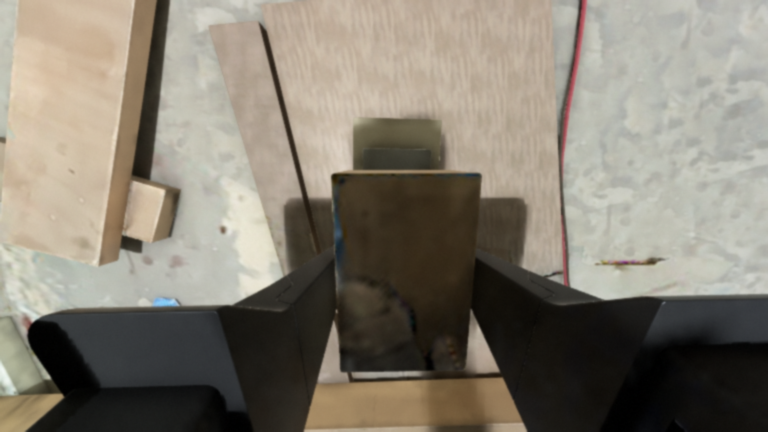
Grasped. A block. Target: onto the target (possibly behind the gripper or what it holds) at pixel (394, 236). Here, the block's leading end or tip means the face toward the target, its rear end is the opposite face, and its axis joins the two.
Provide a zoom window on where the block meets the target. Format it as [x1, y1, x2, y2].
[240, 80, 550, 390]
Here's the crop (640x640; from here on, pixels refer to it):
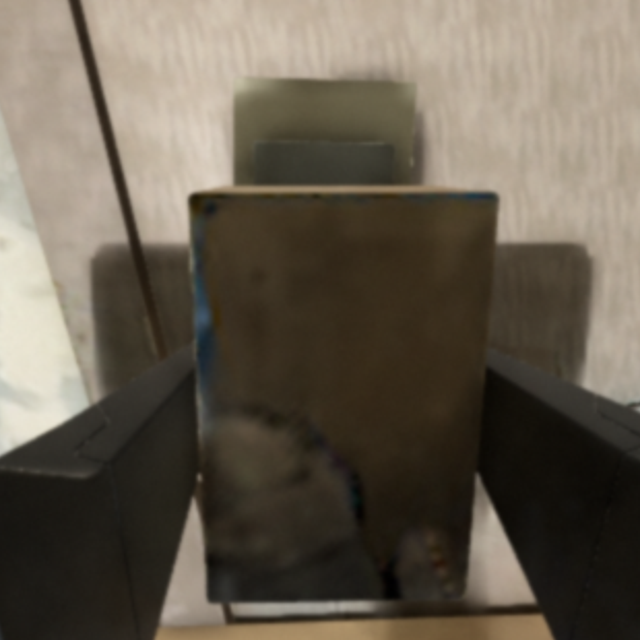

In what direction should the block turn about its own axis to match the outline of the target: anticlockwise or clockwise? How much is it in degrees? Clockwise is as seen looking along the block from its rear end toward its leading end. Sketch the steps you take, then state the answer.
Across its leading end, its midline runs from (223, 346) to (426, 345)
Matched to the target, that would run from (223, 344) to (426, 347)
So it's rolled about 1° anticlockwise
So: 1° clockwise
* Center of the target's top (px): (318, 322)
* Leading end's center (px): (325, 345)
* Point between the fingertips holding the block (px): (320, 362)
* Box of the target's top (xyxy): [250, 138, 397, 481]
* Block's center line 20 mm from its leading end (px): (332, 377)
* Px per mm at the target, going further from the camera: 3.1
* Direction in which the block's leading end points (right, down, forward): [-0.02, -0.21, 0.98]
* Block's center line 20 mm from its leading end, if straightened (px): (331, 376)
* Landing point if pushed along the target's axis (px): (318, 312)
